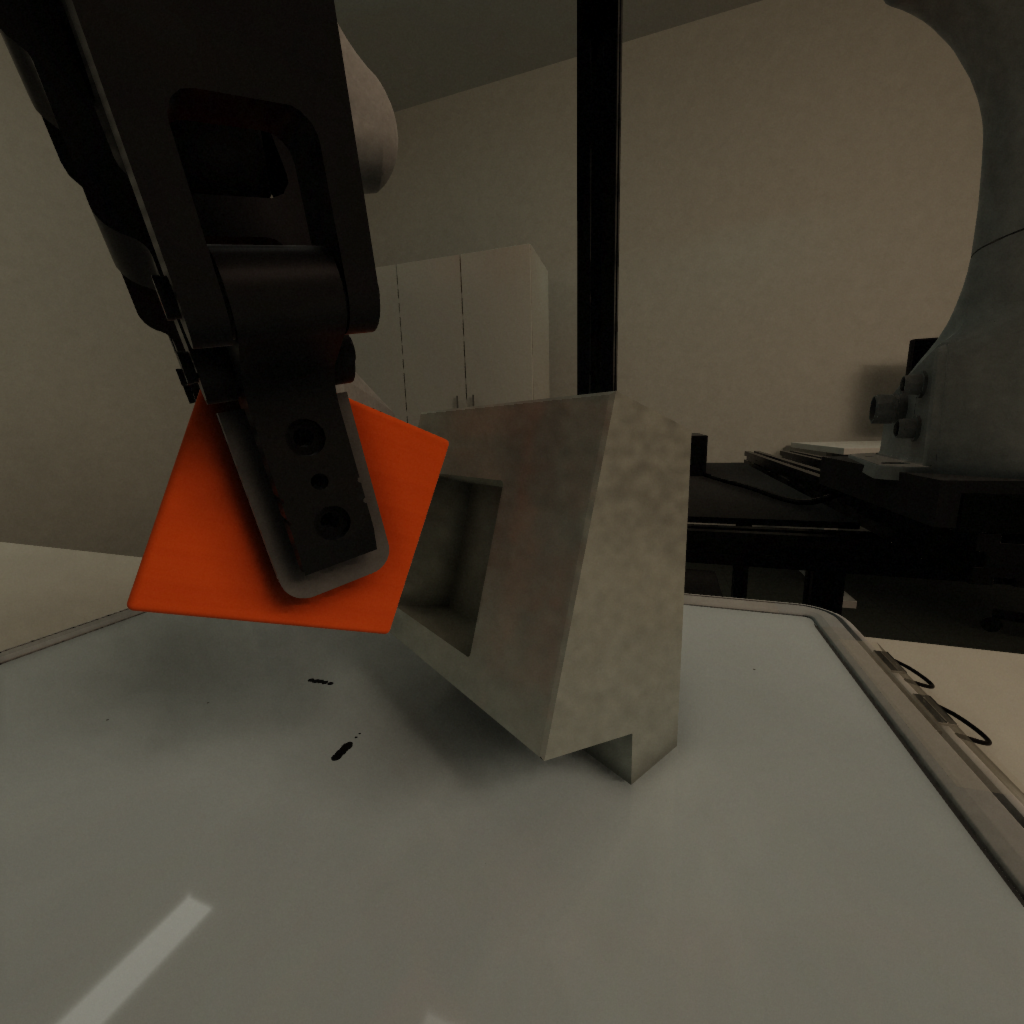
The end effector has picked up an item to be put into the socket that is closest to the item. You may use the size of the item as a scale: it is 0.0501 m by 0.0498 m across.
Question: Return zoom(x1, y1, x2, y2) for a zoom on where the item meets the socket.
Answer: zoom(70, 290, 620, 840)
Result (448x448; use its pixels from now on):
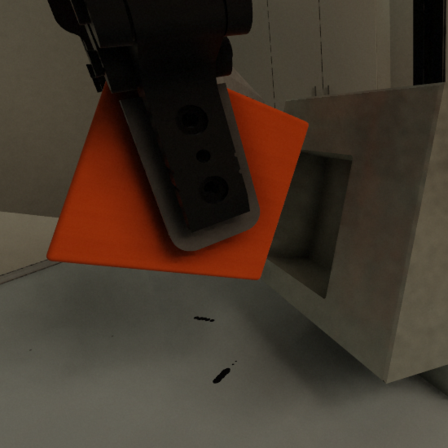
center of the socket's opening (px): (302, 213)
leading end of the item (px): (256, 187)
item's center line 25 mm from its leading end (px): (182, 168)
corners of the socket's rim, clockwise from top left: (285, 147), (353, 155), (325, 299), (264, 257)
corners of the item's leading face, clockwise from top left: (254, 120), (311, 123), (260, 282), (216, 235)
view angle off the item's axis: 67.9 deg
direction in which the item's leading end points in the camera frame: [0.75, 0.26, 0.61]
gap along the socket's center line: 21.9 mm
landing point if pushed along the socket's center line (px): (309, 195)
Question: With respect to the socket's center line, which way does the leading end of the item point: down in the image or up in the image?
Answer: down
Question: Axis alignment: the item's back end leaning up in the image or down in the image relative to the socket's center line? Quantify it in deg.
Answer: 6.7 deg up
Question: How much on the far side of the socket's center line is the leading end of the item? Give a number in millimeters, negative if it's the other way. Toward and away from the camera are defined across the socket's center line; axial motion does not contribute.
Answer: -2.9
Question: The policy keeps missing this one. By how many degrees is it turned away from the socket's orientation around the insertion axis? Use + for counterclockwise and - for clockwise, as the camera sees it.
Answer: -2.0°
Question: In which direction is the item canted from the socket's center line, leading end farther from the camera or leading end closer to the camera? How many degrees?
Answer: 1.2 deg closer
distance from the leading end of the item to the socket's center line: 8.0 mm
